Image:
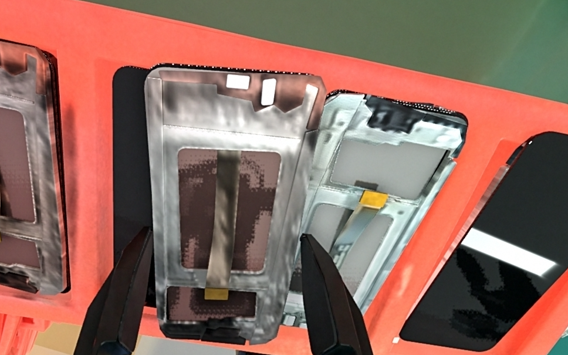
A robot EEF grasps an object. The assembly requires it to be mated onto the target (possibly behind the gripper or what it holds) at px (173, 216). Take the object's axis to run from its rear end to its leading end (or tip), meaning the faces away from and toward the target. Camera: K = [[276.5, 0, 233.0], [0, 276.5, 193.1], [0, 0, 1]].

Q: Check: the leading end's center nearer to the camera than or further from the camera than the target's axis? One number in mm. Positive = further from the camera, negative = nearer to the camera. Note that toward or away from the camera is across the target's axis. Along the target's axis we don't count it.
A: -13
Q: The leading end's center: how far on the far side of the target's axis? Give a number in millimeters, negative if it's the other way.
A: -13
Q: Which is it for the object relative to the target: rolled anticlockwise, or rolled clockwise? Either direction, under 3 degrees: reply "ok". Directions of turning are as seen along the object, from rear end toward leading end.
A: anticlockwise
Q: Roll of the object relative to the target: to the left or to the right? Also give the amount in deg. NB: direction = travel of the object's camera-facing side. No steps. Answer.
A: left, 6 degrees
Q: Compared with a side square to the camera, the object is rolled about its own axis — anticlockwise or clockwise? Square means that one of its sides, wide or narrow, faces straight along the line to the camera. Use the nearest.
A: clockwise
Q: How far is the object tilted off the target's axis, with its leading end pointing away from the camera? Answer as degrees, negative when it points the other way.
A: 0
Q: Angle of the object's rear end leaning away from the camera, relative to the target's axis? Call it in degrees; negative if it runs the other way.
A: 0
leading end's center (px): [226, 235]
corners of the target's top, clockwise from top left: [110, 61], [262, 91], [213, 318], [112, 301]
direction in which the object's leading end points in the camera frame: [-0.03, -0.45, 0.89]
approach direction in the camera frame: [0.04, -0.42, 0.90]
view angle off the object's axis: 35 degrees
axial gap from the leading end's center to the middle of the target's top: 23 mm
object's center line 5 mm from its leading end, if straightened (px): [225, 241]
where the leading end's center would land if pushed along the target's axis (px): [228, 213]
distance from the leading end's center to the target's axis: 34 mm
